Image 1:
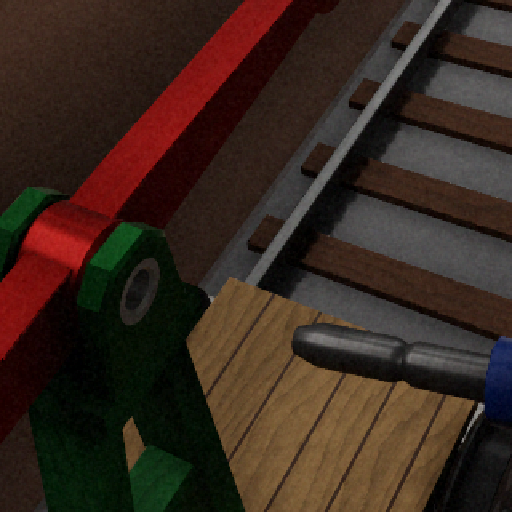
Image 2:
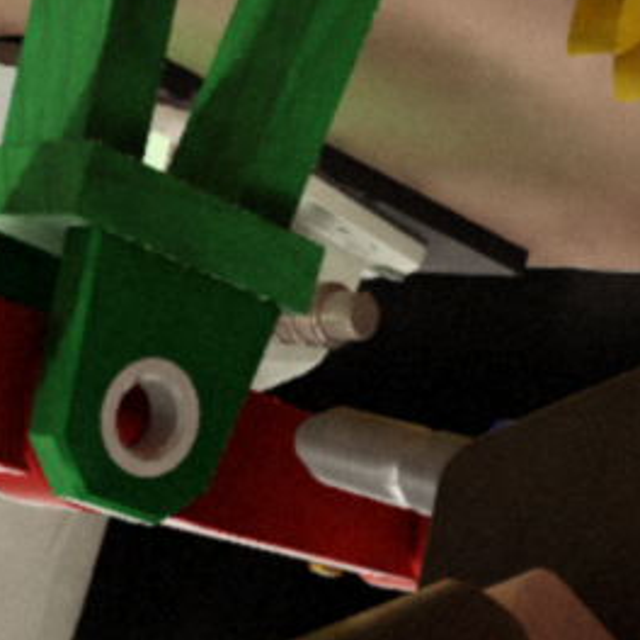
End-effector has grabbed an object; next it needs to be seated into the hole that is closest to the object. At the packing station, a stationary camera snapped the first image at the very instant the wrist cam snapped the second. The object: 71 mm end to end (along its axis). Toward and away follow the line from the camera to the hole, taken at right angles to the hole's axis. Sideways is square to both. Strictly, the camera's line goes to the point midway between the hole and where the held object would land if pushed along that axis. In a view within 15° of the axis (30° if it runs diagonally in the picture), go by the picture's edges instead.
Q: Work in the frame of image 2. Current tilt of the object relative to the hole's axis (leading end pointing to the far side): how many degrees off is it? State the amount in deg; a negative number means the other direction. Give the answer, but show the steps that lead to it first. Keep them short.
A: Leading end at x=315, y=439
10 mm back along its center line: x=373, y=456
If it were straight, that would be at x=388, y=446
The difference has a component of 12.4 px to the near side
At about 8.59 px/mm, that's 12.4 / 8.59 = 1.4 mm
Its rear end leans asin(1.4 / 10) = 8° that way, so its leading end points to the far side
Answer: 8
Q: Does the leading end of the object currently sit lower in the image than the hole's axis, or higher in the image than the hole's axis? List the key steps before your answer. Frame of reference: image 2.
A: Leading end at x=315, y=439, hole at x=150, y=417
Gap along the axis ≈ 29.3 mm
Pushed straight in, it lands at x=131, y=422
Its miss has a component of 6.5 px toward the bottom of the picture
Scale that way ≈ 9.99 px/mm
Offset = 6.5 / 9.99 = 0.7 mm
Answer: Lower
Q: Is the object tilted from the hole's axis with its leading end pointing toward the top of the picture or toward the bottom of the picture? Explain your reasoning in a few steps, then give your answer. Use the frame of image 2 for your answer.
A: Leading end at x=315, y=439
10 mm back along its center line: x=373, y=456
If it were straight, that would be at x=388, y=446
The difference has a component of 10.4 px toward the bottom of the picture
At about 11.55 px/mm, that's 10.4 / 11.55 = 0.9 mm
Its rear end leans asin(0.9 / 10) = 5° that way, so its leading end points toward the top of the picture
Answer: Up
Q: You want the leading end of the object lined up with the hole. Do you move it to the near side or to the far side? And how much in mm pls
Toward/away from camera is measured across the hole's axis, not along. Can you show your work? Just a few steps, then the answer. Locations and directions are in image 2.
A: Image 2: leading end at x=315, y=439, hole at x=150, y=417
Image 1: leading end at x=296, y=339, hole at x=139, y=291
Let g be the gap along the axis, d the offset away from image 2's camera, and s the offset downward in image 2
s ≈ 0.7 mm
In image 2 it looks 15.1 mm out along the axis: 0.58 g + 0.82 d = 15.1
In image 1 it looks 26.3 mm out along the axis: 0.89 g - 0.15 d - 0.42 s = 26.3
Solving: g = 29.5 mm, d = -2.4 mm
Answer: 2.4 mm to the far side
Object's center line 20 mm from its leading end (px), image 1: x=418, y=364
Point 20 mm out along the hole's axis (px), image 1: x=241, y=332
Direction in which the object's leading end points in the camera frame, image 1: [-0.89, -0.08, 0.46]
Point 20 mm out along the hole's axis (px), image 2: x=272, y=428
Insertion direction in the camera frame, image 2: [-0.71, 0.03, 0.71]
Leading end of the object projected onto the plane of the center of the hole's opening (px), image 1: x=144, y=278
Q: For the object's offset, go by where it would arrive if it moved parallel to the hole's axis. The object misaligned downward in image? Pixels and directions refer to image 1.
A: No
